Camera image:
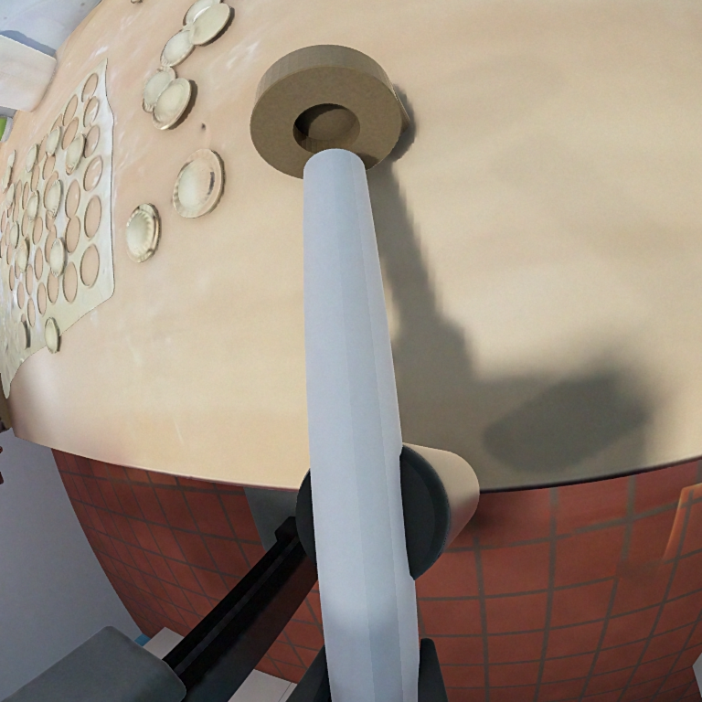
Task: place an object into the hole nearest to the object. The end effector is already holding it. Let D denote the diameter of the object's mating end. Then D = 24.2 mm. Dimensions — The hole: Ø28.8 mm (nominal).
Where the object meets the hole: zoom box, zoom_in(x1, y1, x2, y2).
zoom_in(130, 0, 540, 410)
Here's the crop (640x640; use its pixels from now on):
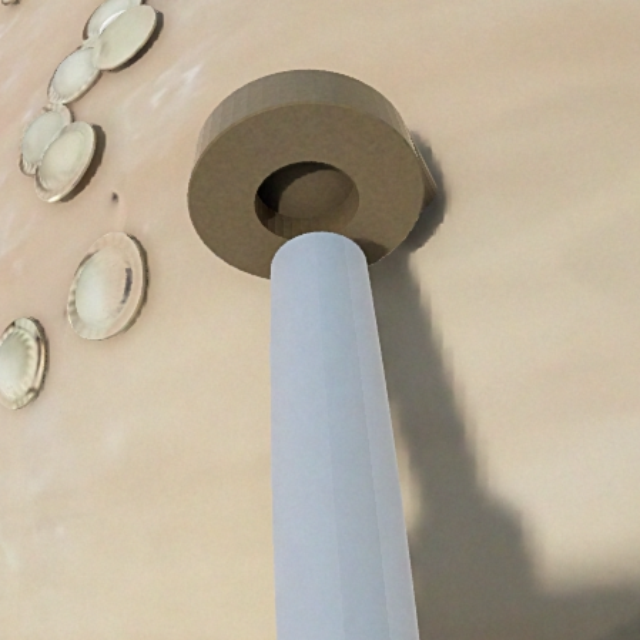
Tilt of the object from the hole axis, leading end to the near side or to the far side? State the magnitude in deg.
far side, 4°
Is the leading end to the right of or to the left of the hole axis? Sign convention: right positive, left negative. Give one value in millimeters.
1.5
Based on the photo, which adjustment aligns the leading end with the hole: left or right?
left
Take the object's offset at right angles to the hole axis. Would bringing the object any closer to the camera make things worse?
No
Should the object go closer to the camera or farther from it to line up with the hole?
Closer
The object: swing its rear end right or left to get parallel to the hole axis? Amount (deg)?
right, 1°
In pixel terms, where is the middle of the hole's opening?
(306, 203)
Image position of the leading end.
(318, 268)
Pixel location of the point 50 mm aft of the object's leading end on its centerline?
(331, 426)
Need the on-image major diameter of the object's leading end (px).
96 px
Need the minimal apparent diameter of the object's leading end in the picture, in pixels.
70 px
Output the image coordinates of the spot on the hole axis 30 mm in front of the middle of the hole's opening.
(313, 273)
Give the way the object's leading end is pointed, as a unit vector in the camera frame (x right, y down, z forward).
[-0.08, -0.93, 0.36]
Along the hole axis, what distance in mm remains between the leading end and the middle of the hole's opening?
23.6 mm
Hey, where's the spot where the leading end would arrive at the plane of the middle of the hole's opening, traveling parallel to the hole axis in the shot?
(313, 214)
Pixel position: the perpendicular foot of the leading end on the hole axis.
(311, 257)
